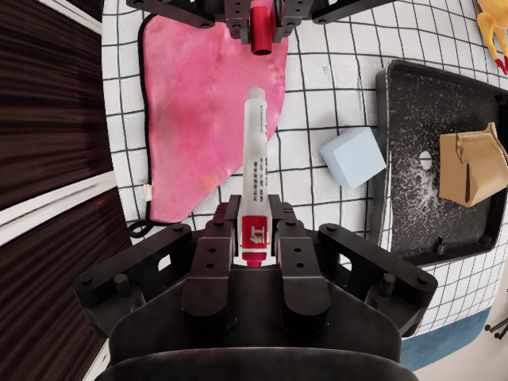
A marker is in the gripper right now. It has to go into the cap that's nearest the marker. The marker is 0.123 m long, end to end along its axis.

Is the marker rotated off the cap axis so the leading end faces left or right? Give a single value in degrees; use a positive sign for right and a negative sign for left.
3

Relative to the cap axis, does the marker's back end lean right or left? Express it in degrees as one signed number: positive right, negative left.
-3

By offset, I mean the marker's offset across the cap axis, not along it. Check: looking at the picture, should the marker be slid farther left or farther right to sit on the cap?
Farther right

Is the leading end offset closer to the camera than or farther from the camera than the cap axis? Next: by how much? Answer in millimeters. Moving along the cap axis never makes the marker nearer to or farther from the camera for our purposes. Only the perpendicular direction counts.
Unclear from this view: probably between 9 mm closer and 2 mm farther. I'd look again from closer, or from another side.

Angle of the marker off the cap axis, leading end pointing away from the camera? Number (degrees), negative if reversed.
26

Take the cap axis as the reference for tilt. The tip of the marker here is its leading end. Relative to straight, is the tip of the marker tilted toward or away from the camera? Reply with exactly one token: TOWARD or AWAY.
AWAY
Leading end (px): [256, 85]
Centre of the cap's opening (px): [262, 52]
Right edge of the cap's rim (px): [271, 52]
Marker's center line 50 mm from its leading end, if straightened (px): [260, 154]
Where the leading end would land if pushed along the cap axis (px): [253, 52]
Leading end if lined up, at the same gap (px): [264, 85]
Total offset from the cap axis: 6 mm
